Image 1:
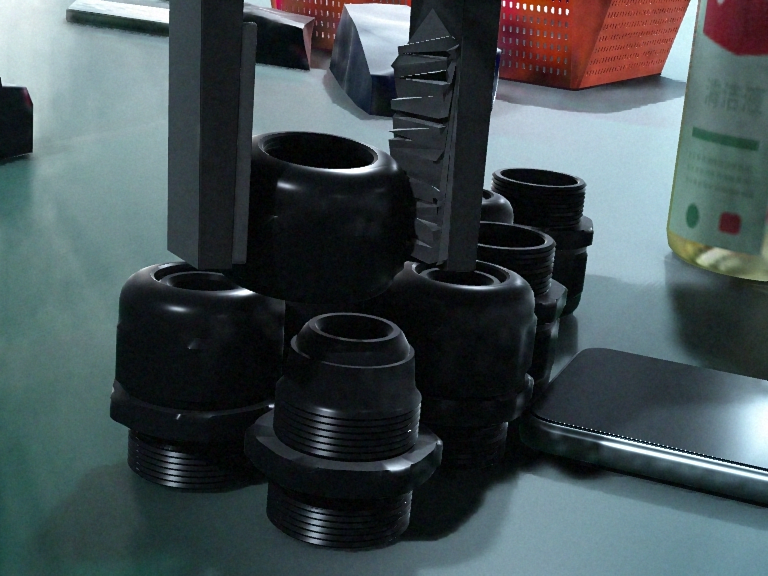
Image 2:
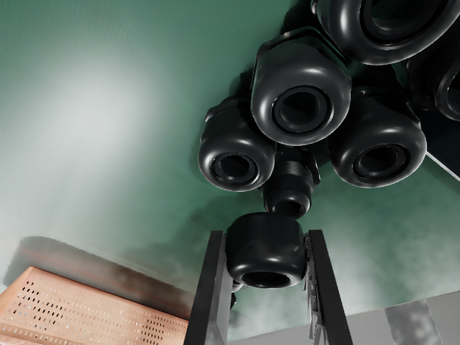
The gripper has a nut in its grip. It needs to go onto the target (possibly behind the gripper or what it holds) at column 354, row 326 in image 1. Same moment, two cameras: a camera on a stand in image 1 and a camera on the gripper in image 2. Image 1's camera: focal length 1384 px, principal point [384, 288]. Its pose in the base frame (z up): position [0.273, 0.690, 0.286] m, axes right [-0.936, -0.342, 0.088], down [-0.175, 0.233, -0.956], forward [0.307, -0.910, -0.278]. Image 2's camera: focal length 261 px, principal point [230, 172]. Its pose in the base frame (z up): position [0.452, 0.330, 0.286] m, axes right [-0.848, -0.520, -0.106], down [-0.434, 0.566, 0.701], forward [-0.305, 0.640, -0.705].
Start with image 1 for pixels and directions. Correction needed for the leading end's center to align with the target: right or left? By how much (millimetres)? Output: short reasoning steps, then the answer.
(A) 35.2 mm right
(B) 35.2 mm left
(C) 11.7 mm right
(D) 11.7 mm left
Leading end at [304, 269], target at [354, 326]
Gap along the axis ≈ 13.1 mm
Pushed straight on, it lands at [300, 327]
Its miss has a component of 53.9 px left
Scale that way ≈ 4.62 px/mm
Offset = 53.9 / 4.62 = 11.7 mm
Answer: C
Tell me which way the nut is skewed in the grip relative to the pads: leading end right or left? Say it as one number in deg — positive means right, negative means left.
1
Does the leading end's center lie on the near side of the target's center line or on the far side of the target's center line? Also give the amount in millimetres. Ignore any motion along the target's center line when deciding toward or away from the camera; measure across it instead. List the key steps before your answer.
Image 1: leading end at [304, 269], target at [354, 326]
Image 2: leading end at [265, 229], target at [287, 210]
Let g be the gap along the axis, d the offset away from image 1's camera, and s the offset to the right in image 1
s ≈ -11.7 mm
In image 1 it looks 11.3 mm out along the axis: 0.95 g + 0.31 d + 0.01 s = 11.3
In image 2 it looks 9.9 mm out along the axis: 0.8 g - 0.56 d + 0.22 s = 9.9
Solving: g = 13.2 mm, d = -3.5 mm
Answer: near side, 3.5 mm
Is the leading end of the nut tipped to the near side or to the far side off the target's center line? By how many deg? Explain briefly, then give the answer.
If it were straight, the nut would be seen about 74° from end-on
It's seen about 69° from end-on
Its tail end leans 74 - 69 = 5° to the near side, so its leading end points to the far side
Answer: far side, 5°
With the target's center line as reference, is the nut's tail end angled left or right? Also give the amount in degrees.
right, 2°
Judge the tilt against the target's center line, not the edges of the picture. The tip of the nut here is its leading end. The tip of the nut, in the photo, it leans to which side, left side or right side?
left
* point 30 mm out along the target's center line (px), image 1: [365, 192]
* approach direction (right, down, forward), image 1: [-0.09, 0.96, 0.28]
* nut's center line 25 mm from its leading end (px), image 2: [265, 277]
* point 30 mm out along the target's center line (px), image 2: [290, 260]
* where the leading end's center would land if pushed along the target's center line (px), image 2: [265, 210]
